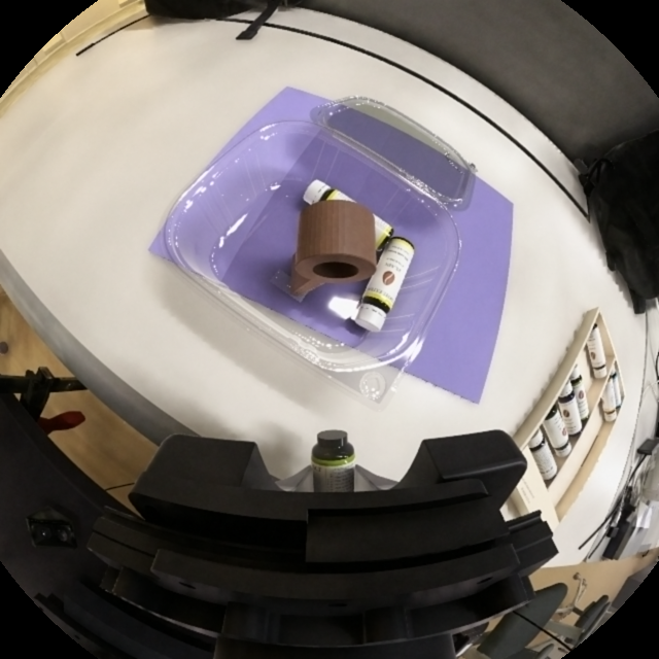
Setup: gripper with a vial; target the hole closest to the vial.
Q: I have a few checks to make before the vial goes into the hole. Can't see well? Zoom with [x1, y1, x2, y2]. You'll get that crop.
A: [130, 170, 520, 560]
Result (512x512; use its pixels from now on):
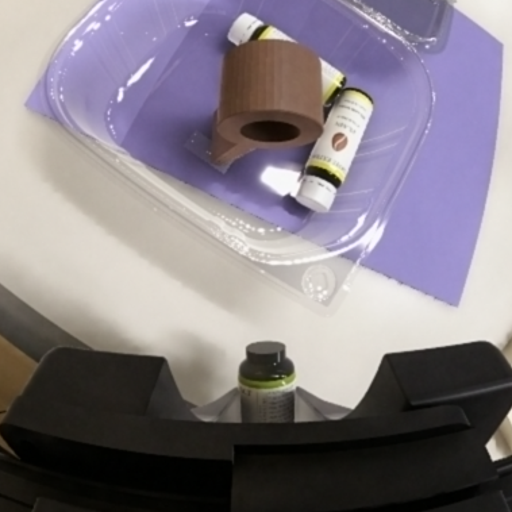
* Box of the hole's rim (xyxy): [239, 120, 300, 142]
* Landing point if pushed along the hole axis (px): [271, 132]
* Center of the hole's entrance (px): [270, 132]
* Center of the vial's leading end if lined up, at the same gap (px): [264, 346]
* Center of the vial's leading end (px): [265, 347]
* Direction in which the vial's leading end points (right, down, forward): [-0.03, -1.00, 0.05]

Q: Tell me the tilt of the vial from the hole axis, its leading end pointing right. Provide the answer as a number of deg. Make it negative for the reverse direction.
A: -3

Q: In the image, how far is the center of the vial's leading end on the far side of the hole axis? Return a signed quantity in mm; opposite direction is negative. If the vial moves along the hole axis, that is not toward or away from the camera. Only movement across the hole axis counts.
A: -0.3

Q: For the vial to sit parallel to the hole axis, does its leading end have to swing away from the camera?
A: Yes

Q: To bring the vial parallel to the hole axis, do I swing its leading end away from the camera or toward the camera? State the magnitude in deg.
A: Away, 6 degrees
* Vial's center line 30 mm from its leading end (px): [267, 410]
